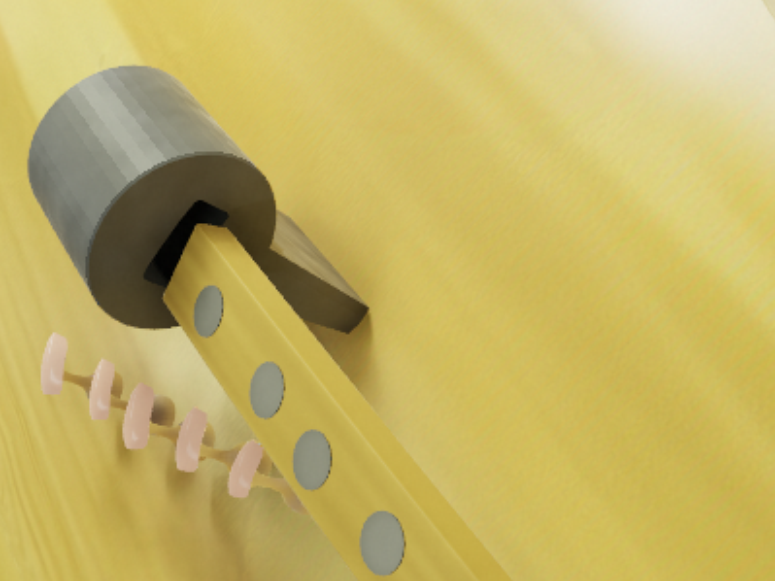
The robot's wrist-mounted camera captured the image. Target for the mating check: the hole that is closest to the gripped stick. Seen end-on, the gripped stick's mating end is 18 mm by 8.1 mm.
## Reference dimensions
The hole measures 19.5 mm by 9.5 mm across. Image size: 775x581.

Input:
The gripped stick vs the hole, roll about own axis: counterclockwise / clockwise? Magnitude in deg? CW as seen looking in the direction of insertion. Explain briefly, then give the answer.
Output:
Across its leading end, its midline runs from (176, 301) to (212, 223)
Matched to the hole, that would run from (168, 299) to (220, 226)
So it's rolled about 13° counterclockwise
Answer: counterclockwise, 13°
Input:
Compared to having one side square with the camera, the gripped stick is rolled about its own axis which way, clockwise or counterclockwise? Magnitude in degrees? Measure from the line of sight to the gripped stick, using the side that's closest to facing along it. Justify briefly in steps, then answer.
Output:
Across its leading end, its midline runs from (176, 301) to (212, 223)
Square to the camera, that would run from (157, 290) to (231, 235)
So it's rolled about 36° counterclockwise
Answer: counterclockwise, 36°
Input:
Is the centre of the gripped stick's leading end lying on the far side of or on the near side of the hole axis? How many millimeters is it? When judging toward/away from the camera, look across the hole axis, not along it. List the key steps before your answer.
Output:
Leading end at (194, 262), hole at (184, 245)
Gap along the axis ≈ 2.2 mm
Pushed straight in, it lands at (189, 256)
Its miss has a component of 11.8 px to the far side
Scale that way ≈ 3.71 px/mm
Offset = 11.8 / 3.71 = 3.2 mm
Answer: far side, 3.2 mm
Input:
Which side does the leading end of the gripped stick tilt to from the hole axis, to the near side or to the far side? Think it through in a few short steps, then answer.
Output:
Leading end at (194, 262)
50 mm back along its center line: (308, 417)
If it were straight, that would be at (312, 422)
The difference has a component of 6.1 px to the near side
At about 3.59 px/mm, that's 6.1 / 3.59 = 1.7 mm
Its back end leans asin(1.7 / 50) = 2° that way, so its leading end points to the far side
Answer: far side
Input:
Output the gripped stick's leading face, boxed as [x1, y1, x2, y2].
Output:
[159, 220, 228, 303]
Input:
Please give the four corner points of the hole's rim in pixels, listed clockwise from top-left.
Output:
(196, 197), (230, 214), (174, 291), (139, 277)
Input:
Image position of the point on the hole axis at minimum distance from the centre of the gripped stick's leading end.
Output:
(189, 251)
